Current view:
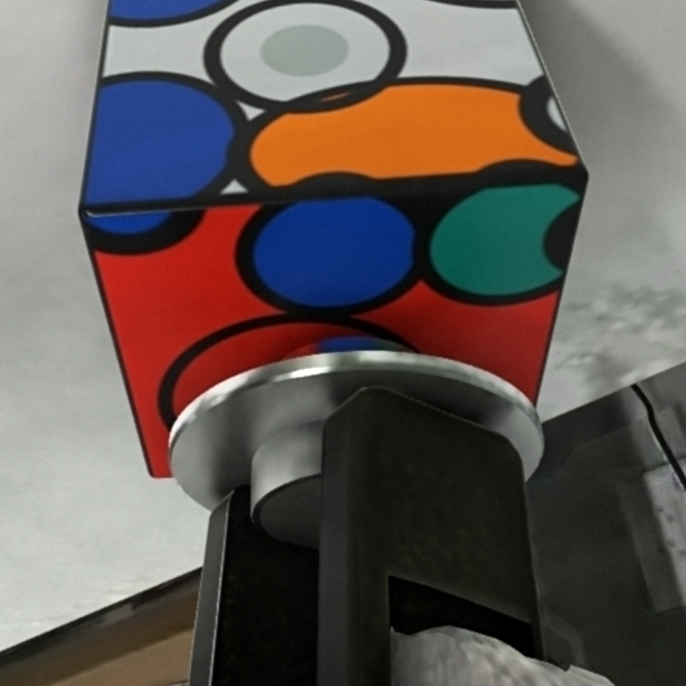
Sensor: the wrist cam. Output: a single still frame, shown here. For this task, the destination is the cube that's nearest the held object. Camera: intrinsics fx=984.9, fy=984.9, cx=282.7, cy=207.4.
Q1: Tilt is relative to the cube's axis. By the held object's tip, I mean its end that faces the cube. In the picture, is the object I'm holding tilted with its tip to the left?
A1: No
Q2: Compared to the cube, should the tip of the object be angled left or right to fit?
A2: Left.
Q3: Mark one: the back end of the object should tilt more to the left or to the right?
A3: right
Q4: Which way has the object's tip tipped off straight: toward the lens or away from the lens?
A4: Toward the lens, by 5.0°.
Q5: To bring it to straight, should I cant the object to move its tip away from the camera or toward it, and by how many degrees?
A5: Tip away from the camera, 5.0°
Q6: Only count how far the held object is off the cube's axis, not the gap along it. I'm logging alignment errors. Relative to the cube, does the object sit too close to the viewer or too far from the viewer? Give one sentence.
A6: It sits too far from the viewer.
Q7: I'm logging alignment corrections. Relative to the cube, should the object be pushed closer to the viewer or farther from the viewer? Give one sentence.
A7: It should be pushed closer to the viewer.
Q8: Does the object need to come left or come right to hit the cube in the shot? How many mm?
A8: Left, 1.2 mm
